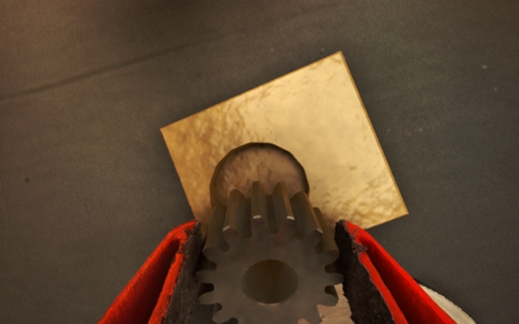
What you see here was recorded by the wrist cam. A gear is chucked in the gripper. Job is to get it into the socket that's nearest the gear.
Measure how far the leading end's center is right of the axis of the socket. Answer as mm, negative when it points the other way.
5.0
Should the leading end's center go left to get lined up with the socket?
Yes
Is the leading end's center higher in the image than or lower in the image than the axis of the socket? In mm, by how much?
12.9 mm lower
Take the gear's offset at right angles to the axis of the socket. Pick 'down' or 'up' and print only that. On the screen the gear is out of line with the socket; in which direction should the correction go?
up
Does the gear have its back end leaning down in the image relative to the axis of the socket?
Yes
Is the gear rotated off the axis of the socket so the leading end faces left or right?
Left
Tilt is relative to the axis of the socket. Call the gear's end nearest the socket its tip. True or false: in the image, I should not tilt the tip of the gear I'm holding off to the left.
True
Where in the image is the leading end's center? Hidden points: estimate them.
[266, 234]
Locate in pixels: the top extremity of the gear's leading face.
[267, 179]
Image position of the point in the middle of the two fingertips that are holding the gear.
[267, 246]
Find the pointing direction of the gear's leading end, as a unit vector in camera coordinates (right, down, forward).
[-0.02, -0.30, 0.95]
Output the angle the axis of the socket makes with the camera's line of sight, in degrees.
9
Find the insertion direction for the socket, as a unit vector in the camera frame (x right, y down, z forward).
[0.11, -0.01, 0.99]
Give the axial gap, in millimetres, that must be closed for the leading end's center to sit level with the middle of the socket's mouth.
Unclear when looking along the axis: probably 13 to 27 mm. A side view would help.
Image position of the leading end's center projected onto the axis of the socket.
[252, 198]
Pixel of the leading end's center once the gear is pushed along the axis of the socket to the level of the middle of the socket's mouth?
[270, 222]
